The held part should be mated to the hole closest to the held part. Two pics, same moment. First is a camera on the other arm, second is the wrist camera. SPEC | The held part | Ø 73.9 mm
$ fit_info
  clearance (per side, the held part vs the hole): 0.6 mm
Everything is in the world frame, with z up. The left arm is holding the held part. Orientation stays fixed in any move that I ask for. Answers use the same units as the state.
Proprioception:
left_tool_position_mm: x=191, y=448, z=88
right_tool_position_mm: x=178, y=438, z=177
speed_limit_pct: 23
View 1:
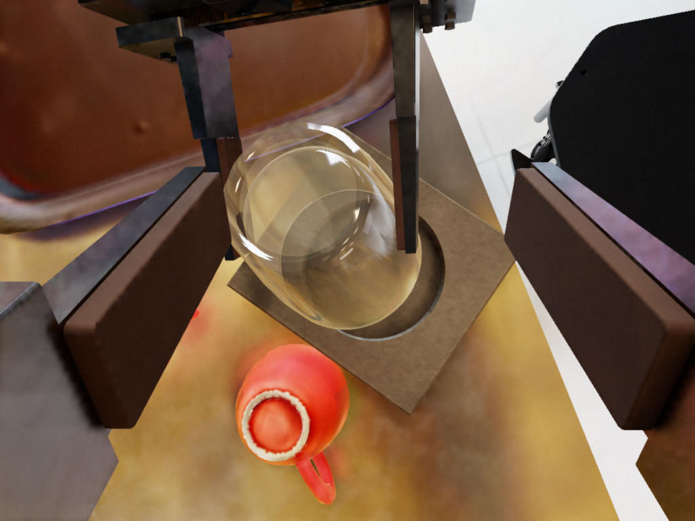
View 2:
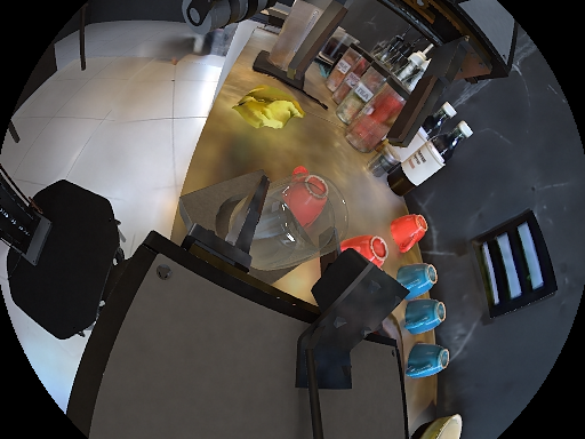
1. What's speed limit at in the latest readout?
23%
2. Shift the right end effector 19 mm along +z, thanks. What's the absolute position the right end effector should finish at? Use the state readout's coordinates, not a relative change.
x=178, y=438, z=196
